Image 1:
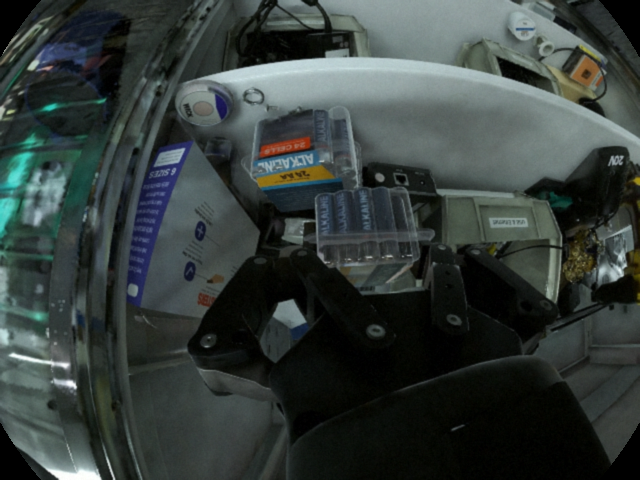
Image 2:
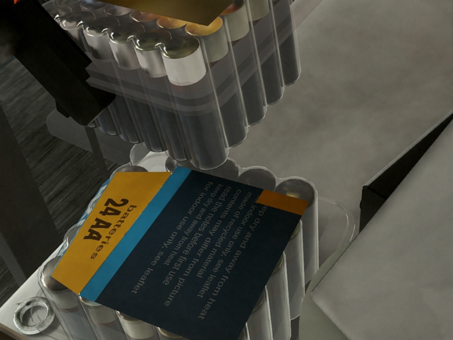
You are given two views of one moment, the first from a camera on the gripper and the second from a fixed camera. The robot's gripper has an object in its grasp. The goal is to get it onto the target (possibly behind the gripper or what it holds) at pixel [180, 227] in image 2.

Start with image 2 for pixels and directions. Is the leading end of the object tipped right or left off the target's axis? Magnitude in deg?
right, 4°
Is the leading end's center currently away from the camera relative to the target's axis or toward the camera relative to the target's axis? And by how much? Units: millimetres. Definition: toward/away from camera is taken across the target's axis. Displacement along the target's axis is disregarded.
away, 34 mm
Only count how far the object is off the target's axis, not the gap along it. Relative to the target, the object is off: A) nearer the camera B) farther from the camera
B
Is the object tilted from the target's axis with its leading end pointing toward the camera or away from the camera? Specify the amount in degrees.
toward, 3°
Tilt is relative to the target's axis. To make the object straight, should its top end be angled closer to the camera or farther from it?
It should be angled closer to the camera.
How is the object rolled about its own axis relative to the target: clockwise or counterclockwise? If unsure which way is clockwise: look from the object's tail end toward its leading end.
clockwise
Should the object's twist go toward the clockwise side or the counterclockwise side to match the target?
counterclockwise
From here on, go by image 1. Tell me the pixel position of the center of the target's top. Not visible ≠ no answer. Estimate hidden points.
(310,191)
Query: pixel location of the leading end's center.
(357,212)
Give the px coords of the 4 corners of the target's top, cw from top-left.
(248,175), (355,159), (359,204), (280,213)
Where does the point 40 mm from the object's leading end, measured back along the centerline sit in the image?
(362,270)
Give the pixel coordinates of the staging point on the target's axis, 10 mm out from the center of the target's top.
(311,202)
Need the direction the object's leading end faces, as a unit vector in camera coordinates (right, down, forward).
[-0.04, -0.93, 0.37]
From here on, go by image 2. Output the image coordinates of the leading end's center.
(183,95)
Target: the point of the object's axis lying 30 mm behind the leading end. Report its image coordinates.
(162,19)
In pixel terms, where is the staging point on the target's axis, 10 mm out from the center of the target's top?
(175,207)
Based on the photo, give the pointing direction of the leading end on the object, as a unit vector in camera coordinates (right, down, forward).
[0.18, 0.71, 0.68]
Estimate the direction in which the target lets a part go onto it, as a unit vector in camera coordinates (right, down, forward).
[0.10, 0.69, 0.72]
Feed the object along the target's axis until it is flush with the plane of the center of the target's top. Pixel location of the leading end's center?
(194,151)
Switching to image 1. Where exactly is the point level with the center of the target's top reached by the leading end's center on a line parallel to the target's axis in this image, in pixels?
(353,178)
